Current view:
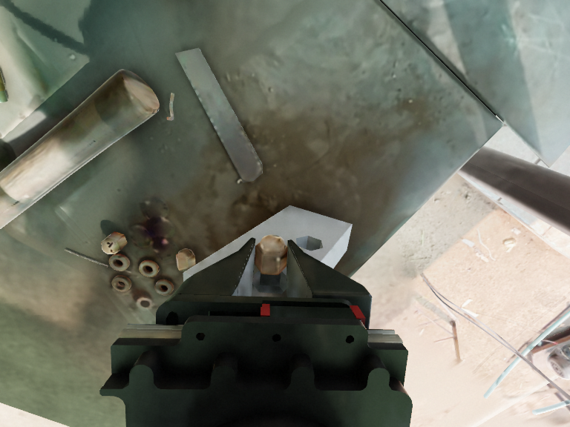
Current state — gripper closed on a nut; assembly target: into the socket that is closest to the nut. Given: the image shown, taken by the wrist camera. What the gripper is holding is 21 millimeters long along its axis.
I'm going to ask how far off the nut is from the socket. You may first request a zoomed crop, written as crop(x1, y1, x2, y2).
crop(210, 210, 320, 320)
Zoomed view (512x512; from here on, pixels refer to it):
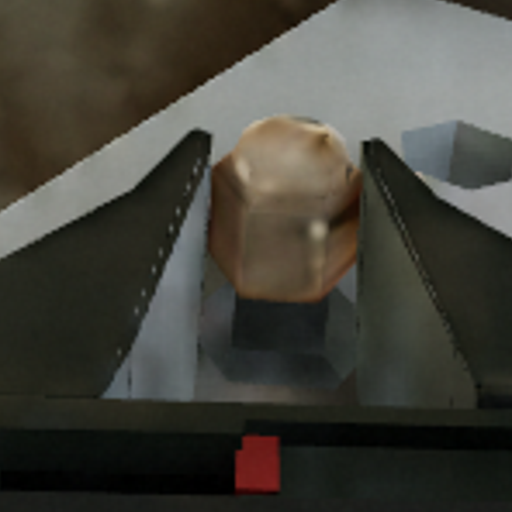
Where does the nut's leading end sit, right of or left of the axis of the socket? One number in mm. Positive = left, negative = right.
1.0
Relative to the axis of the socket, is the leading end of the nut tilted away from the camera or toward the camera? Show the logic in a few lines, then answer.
If it were straight, the nut would be seen about 55° from end-on
It's seen about 50° from end-on
Its back end leans 55 - 50 = 5° toward the camera, so its leading end points away from the camera
So: away
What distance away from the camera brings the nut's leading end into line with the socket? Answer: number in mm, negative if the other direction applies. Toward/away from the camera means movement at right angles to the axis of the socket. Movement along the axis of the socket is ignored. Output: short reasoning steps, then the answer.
Leading end at (281, 262), socket at (282, 328)
Gap along the axis ≈ 6.5 mm
Pushed straight in, it lands at (277, 303)
Its miss has a component of 24.9 px away from the camera
Scale that way ≈ 4.8 px/mm
Offset = 24.9 / 4.8 = 5.2 mm
So: -5.2
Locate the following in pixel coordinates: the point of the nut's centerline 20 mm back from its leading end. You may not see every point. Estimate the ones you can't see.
(293, 135)
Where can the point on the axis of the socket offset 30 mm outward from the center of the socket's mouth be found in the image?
(301, 123)
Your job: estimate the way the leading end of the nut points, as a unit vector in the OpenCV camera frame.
[-0.10, 0.86, 0.49]
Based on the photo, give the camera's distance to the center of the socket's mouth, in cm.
17.4 cm
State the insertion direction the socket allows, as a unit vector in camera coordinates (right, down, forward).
[-0.10, 0.91, 0.41]
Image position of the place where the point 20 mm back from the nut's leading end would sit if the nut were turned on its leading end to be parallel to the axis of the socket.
(293, 127)
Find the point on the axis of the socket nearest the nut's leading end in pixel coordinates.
(286, 286)
